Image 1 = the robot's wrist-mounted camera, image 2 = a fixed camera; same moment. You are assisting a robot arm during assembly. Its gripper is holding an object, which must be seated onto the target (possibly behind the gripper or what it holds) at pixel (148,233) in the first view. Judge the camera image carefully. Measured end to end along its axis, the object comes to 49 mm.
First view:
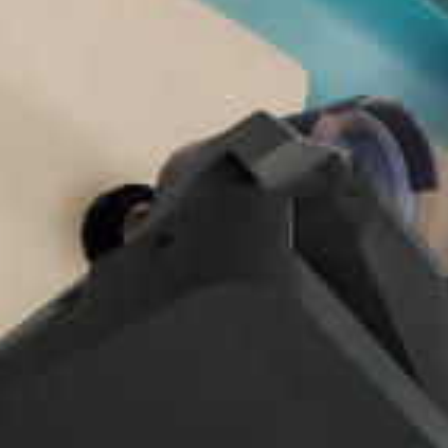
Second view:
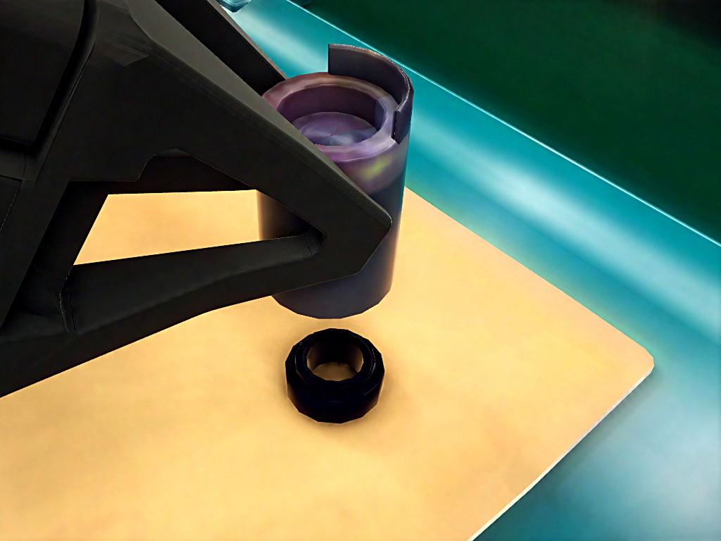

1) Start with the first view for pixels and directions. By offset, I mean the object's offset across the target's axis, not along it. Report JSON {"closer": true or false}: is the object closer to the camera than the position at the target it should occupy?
{"closer": true}

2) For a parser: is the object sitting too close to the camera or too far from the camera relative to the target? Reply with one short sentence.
It is too close to the camera.

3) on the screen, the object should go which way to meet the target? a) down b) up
a

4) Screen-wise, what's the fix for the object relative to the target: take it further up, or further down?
Take it further down on the screen.
